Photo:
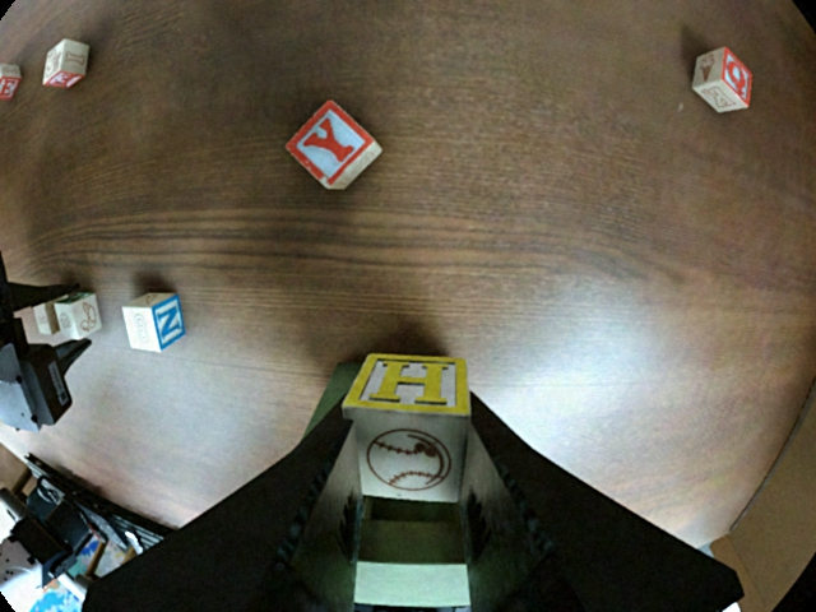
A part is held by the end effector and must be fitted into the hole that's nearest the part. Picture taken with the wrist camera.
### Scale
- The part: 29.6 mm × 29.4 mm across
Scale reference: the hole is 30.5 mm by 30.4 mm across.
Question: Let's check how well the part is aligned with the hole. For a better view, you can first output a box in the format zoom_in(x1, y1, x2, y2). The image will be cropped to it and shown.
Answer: zoom_in(200, 310, 500, 610)
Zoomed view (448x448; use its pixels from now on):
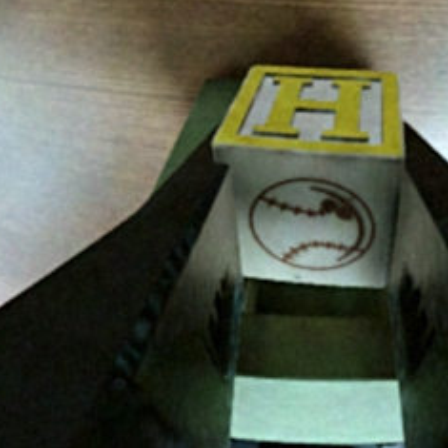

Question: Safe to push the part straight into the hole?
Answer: Not yet. Roll the part 4.7 degrees counterclockwise, as seen from its back end. Shift the part 7.7 mm farther from the camera. Then push it straight in.

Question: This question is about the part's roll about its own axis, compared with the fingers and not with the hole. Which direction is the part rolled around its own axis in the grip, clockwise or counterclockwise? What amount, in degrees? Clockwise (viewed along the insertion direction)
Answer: 8.0 degrees clockwise

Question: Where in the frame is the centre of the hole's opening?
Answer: (314, 266)

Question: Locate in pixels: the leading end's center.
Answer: (316, 230)

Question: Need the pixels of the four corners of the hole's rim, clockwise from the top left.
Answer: (257, 222), (375, 225), (382, 316), (241, 312)

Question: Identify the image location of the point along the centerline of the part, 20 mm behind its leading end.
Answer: (316, 152)

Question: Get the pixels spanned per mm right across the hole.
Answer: 4.2

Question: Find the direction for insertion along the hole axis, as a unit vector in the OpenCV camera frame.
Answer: [0.00, 0.95, 0.31]

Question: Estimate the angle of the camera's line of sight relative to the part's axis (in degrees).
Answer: 46.3

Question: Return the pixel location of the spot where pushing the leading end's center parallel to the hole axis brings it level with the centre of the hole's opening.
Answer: (315, 291)

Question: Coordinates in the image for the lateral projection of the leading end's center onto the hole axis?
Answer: (314, 206)

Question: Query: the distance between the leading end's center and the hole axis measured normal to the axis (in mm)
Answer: 7.8
